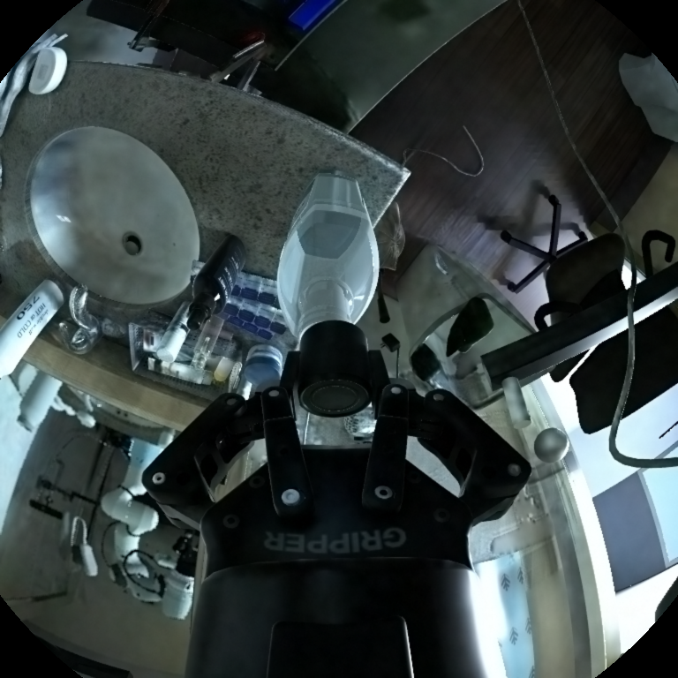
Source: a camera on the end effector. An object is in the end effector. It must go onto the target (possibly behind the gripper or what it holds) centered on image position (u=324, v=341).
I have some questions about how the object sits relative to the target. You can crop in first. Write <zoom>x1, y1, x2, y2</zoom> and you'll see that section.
<zoom>250, 270, 410, 430</zoom>
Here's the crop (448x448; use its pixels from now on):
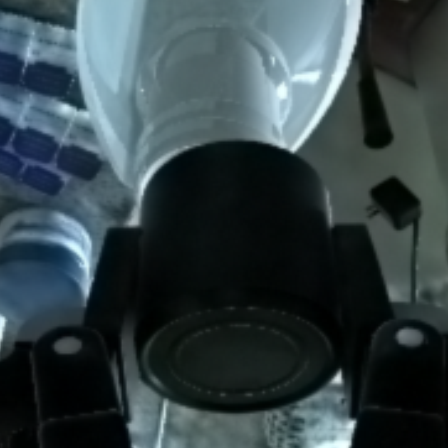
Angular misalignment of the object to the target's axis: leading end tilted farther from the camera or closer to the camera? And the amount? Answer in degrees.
1.5° closer
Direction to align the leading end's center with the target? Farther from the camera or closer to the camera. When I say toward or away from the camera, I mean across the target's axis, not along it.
farther
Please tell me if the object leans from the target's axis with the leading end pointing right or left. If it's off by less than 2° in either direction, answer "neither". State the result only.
neither
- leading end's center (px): (235, 208)
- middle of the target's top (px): (210, 198)
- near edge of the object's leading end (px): (236, 137)
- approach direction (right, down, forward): [-0.02, -0.69, 0.73]
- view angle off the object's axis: 46.1°
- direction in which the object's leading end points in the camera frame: [-0.02, -0.71, 0.71]
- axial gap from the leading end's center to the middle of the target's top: 4.9 mm
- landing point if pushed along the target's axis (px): (234, 193)
